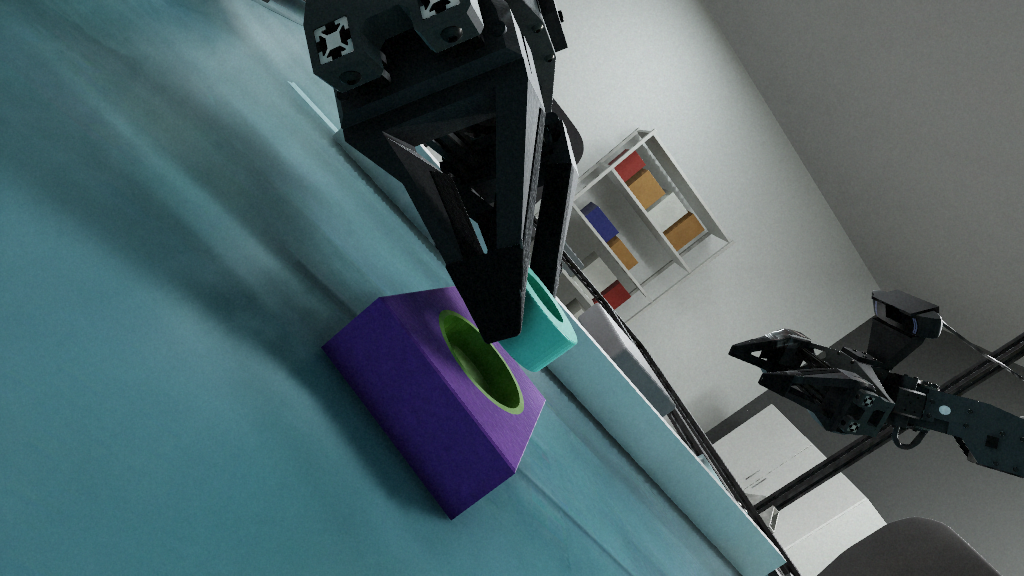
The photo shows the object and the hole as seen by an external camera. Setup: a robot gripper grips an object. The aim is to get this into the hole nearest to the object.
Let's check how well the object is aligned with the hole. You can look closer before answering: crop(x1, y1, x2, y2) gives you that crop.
crop(340, 240, 580, 480)
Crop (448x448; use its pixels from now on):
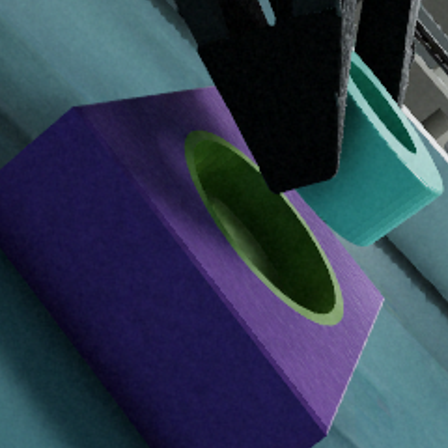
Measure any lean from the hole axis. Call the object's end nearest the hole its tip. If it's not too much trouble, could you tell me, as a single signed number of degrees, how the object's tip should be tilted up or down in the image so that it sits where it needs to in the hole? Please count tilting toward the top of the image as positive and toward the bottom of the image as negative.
-2°
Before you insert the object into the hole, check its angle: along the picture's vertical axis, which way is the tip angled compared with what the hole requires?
Up
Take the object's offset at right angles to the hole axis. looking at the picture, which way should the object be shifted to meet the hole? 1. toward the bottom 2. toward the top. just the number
1
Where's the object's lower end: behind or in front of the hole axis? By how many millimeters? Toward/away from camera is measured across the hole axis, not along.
in front, 0.4 mm
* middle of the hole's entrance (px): (266, 224)
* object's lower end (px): (307, 159)
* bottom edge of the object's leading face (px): (369, 244)
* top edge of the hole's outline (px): (201, 140)
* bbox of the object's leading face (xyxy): [239, 75, 370, 248]
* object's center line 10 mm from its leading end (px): (345, 131)
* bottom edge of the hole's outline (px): (333, 308)
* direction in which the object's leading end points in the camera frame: [-0.78, 0.59, 0.19]
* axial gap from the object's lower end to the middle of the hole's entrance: 15.3 mm
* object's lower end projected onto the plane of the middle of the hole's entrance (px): (251, 205)
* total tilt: 2°
